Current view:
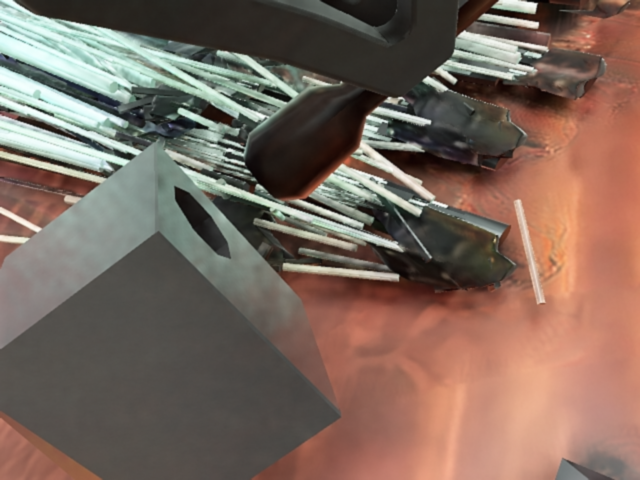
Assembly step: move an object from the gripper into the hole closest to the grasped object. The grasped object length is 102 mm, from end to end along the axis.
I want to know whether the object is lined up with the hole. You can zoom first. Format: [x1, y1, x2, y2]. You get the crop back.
[90, 0, 470, 380]
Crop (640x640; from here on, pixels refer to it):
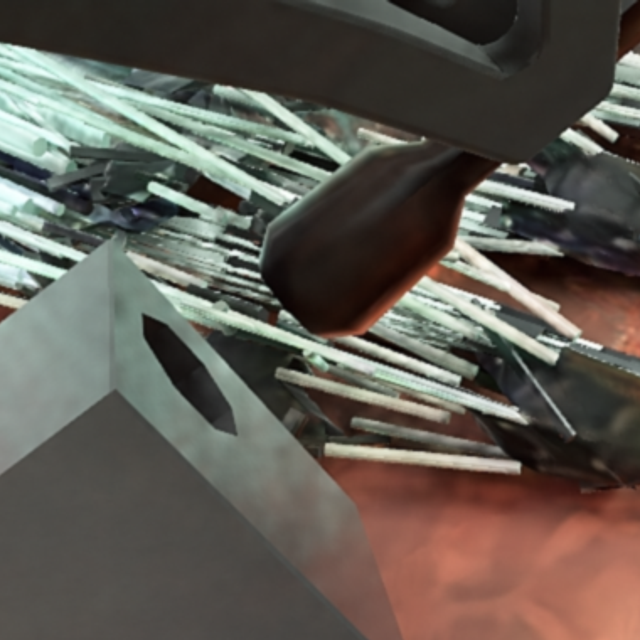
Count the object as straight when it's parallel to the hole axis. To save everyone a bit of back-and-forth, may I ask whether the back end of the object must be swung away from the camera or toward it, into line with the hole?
Away
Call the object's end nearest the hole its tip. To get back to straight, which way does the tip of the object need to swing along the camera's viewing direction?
Toward the camera
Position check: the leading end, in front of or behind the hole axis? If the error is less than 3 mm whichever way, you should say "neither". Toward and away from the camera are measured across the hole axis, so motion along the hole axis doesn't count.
in front
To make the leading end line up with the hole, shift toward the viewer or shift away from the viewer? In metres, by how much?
0.008 m away
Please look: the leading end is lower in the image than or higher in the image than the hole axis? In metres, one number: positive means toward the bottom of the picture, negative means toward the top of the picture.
0.000
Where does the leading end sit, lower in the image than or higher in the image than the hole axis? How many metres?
0.000 m
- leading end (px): (291, 301)
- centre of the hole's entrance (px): (190, 374)
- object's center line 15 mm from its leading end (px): (382, 222)
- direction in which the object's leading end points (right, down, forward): [-0.76, 0.62, 0.20]
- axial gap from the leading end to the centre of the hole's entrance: 0.018 m
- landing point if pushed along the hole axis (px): (178, 385)
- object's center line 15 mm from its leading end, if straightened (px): (388, 228)
